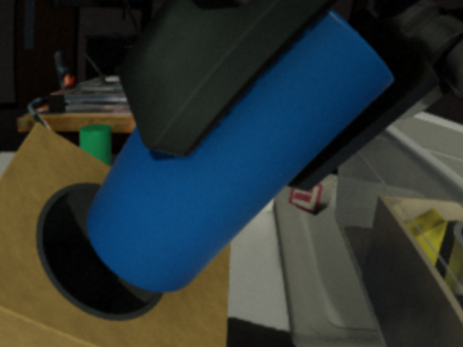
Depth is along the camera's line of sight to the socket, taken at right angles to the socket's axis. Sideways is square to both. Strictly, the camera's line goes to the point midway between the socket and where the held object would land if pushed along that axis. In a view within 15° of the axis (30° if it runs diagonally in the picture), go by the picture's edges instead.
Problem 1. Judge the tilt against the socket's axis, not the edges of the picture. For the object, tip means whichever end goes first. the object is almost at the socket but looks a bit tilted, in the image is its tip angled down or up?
its tip is angled down.

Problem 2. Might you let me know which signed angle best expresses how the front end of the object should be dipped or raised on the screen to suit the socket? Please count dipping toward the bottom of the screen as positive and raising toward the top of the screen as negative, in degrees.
-10.4°

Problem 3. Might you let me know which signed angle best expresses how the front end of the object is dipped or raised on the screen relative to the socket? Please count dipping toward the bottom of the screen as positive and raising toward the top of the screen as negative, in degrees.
+10.4°

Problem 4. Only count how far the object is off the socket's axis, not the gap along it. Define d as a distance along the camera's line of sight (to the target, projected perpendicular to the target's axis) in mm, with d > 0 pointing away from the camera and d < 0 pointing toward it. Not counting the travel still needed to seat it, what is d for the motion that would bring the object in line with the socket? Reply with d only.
-7

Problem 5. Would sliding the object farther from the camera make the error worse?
Yes
